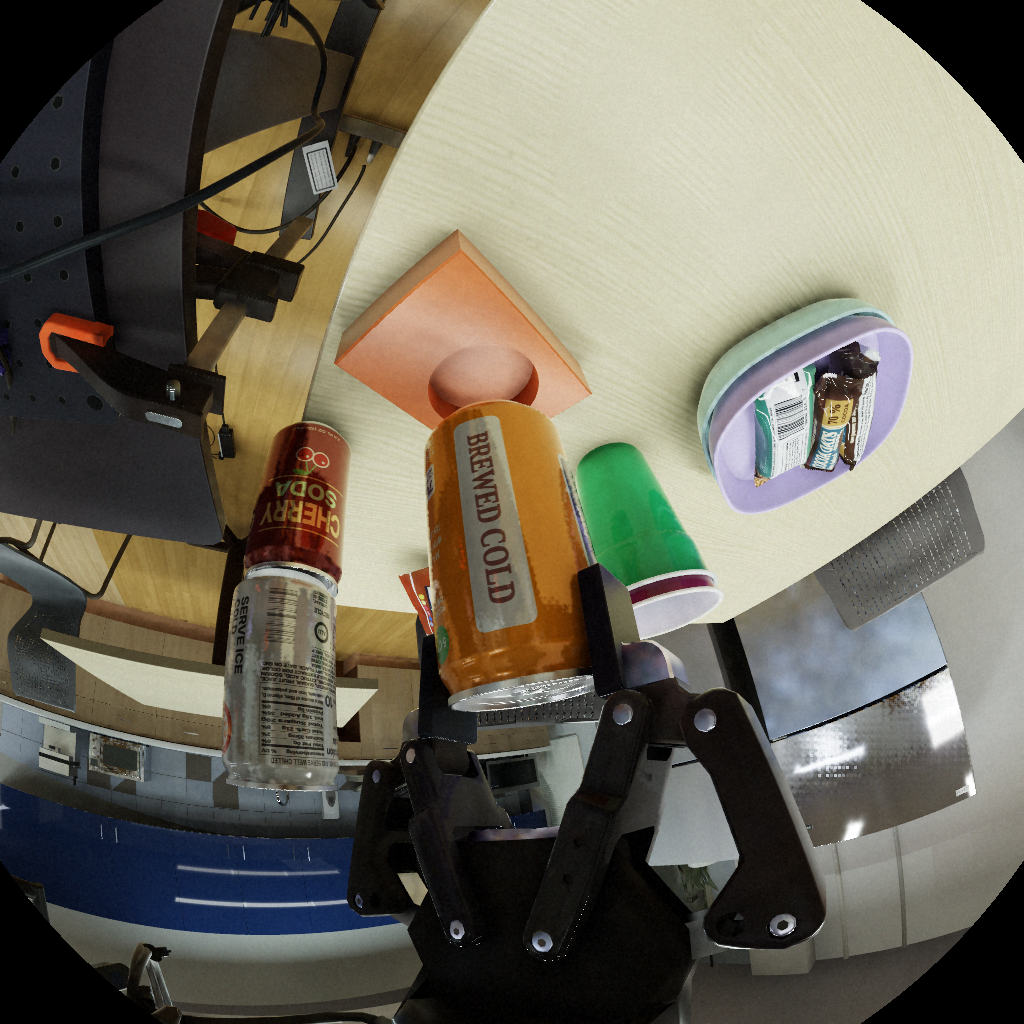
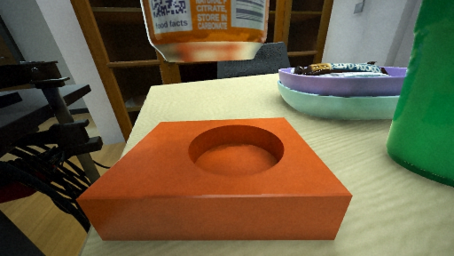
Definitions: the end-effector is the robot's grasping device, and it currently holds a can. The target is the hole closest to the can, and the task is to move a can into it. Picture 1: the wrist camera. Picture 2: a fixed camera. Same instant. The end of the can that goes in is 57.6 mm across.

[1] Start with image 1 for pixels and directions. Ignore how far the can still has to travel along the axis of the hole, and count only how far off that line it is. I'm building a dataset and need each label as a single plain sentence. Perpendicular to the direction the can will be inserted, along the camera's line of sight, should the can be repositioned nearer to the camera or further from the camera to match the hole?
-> It should be repositioned further from the camera.

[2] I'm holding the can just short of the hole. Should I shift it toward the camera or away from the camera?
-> I should shift it away from the camera.

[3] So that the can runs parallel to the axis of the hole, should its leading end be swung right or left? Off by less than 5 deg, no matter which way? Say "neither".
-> neither

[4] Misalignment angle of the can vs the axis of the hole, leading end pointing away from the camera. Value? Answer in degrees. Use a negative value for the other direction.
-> -1

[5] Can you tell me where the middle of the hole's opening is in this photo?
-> [483, 389]

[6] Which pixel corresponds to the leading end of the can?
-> [489, 438]

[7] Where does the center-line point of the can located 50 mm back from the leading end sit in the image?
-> [508, 541]

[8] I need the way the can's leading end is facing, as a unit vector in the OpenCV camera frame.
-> [-0.16, -0.84, 0.53]

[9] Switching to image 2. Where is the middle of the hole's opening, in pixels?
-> [235, 143]

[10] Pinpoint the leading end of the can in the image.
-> [210, 60]

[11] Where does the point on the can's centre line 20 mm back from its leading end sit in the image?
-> [207, 15]

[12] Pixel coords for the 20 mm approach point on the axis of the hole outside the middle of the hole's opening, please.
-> [234, 113]

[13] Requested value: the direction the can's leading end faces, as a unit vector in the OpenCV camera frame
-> [0.02, 0.91, 0.42]

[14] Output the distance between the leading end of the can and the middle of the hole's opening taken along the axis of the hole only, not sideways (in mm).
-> 48.8 mm

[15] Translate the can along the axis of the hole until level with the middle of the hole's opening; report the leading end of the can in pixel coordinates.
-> [217, 139]

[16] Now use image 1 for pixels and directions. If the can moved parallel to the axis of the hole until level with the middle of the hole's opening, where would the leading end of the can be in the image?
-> [479, 370]
